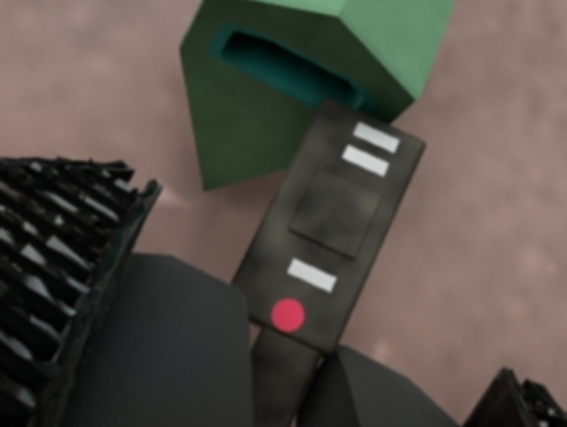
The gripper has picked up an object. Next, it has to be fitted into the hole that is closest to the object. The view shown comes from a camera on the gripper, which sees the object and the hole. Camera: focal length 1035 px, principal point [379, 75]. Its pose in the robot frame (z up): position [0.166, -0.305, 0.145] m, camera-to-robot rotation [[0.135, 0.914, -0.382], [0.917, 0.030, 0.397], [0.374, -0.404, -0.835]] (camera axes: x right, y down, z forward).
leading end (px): [374, 123]
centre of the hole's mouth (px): [293, 74]
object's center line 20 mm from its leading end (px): [299, 281]
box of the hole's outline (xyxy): [220, 31, 364, 118]
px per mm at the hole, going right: 8.9
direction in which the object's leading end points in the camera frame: [0.40, -0.83, 0.38]
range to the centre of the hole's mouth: 11.8 cm
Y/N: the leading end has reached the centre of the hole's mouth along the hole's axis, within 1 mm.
yes
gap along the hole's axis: 0.7 mm
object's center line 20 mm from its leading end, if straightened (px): [314, 279]
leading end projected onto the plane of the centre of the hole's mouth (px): [376, 118]
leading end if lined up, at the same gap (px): [291, 79]
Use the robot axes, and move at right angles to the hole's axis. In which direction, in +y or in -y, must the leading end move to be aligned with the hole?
-y
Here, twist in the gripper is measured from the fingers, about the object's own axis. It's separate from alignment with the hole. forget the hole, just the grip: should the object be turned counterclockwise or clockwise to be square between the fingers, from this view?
clockwise
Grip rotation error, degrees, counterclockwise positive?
+15.3°
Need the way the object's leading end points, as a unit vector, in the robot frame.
[-0.85, 0.49, 0.17]
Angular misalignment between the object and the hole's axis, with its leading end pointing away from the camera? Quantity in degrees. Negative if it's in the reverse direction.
-9.4
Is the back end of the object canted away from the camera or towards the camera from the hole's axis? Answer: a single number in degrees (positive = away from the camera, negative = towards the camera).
9.4
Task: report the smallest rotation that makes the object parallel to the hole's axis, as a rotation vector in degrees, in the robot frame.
[-5, -9, 2]
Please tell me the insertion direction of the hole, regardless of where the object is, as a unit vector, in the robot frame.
[-0.88, 0.47, 0.00]
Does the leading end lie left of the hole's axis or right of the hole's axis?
right
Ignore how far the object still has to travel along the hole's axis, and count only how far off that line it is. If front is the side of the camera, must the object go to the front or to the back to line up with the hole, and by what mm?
To the front, 2.0 mm.
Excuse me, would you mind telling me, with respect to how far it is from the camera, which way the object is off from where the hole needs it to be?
Too far from the camera
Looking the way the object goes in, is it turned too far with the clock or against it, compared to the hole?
Against it
